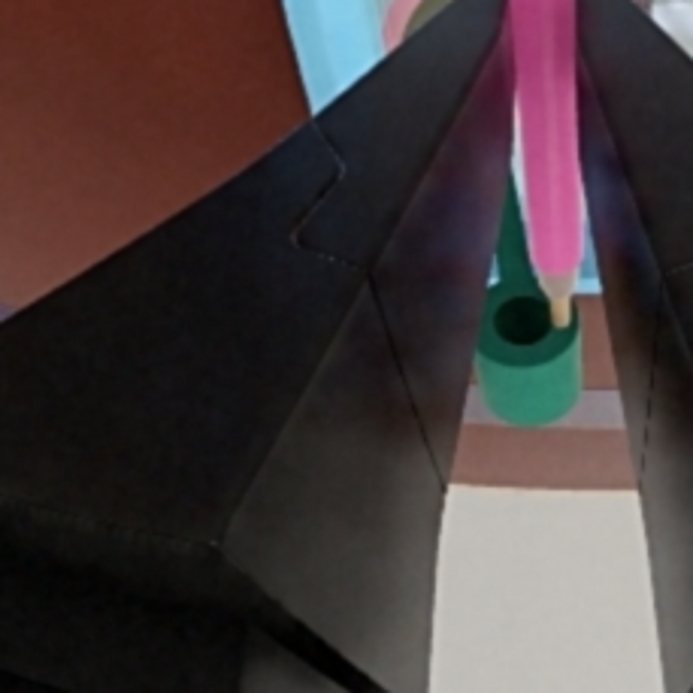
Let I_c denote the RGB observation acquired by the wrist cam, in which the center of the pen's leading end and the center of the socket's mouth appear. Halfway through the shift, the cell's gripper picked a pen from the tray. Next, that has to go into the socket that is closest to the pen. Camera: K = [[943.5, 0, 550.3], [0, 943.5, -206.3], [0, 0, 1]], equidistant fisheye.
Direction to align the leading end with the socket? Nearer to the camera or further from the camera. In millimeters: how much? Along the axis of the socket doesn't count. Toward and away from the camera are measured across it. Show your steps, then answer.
Leading end at (560, 320), socket at (523, 320)
Gap along the axis ≈ 0.7 mm
Pushed straight in, it lands at (561, 322)
Its miss has a component of 5.1 px nearer to the camera
Scale that way ≈ 5.38 px/mm
Offset = 5.1 / 5.38 = 0.9 mm
Answer: Further, 0.9 mm

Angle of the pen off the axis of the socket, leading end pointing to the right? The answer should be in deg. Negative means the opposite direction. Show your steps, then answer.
Leading end at (560, 320)
50 mm back along its center line: (548, 104)
If it were straight, that would be at (548, 101)
The difference has a component of 0.0 px to the left
At about 8.72 px/mm, that's 0.0 / 8.72 = 0.0 mm
Its tail end leans asin(0.0 / 50) = 0° that way
Answer: 0
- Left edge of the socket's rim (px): (492, 322)
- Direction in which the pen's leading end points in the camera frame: [0.04, 0.88, 0.47]
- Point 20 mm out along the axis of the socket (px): (514, 249)
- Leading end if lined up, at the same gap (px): (522, 318)
